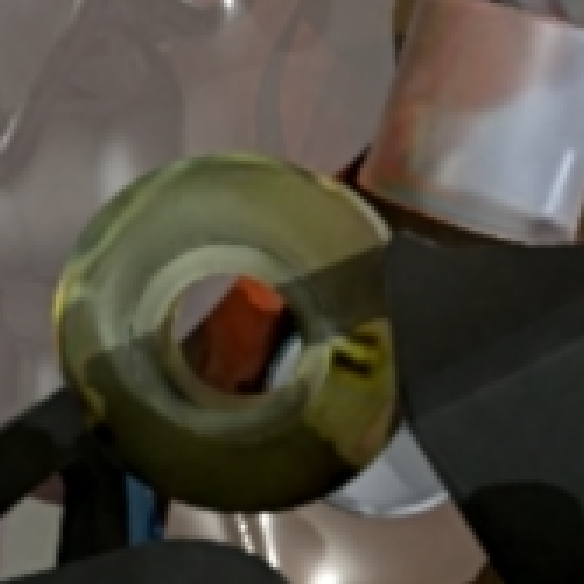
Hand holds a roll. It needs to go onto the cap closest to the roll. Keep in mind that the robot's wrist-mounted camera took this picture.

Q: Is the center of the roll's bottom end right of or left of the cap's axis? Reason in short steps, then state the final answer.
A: Leading end at (241, 331), cap at (374, 417)
Gap along the axis ≈ 20.0 mm
Pushed straight on, it lands at (278, 301)
Its miss has a component of 100.2 px left
Scale that way ≈ 5.3 px/mm
Offset = 100.2 / 5.3 = 18.9 mm
Final answer: left

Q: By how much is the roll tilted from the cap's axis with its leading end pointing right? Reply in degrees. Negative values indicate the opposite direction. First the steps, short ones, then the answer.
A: Leading end at (241, 331)
10 mm back along its center line: (226, 345)
If it were straight, that would be at (219, 349)
The difference has a component of 7.3 px right
At about 6.29 px/mm, that's 7.3 / 6.29 = 1.2 mm
Its tail end leans asin(1.2 / 10) = 7° that way, so its leading end points left
Final answer: -7

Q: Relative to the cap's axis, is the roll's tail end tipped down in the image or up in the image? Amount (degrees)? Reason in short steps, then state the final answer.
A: Leading end at (241, 331)
10 mm back along its center line: (226, 345)
If it were straight, that would be at (219, 349)
The difference has a component of 4.8 px up in the image
At about 6.23 px/mm, that's 4.8 / 6.23 = 0.8 mm
Its tail end leans asin(0.8 / 10) = 5° that way, so its leading end points down in the image
Final answer: up, 5°

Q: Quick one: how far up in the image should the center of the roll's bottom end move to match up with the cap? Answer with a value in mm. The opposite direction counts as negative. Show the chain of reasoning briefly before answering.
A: Leading end at (241, 331), cap at (374, 417)
Gap along the axis ≈ 20.0 mm
Pushed straight on, it lands at (278, 301)
Its miss has a component of 107.9 px up in the image
Scale that way ≈ 5.05 px/mm
Offset = 107.9 / 5.05 = 21.4 mm
Final answer: -21.4

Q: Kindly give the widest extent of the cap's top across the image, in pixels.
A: 232 px

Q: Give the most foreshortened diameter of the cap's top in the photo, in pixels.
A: 208 px

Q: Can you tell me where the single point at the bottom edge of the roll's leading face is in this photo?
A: (236, 492)

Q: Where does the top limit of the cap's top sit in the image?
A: (379, 305)

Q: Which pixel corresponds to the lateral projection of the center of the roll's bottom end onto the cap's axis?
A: (350, 464)
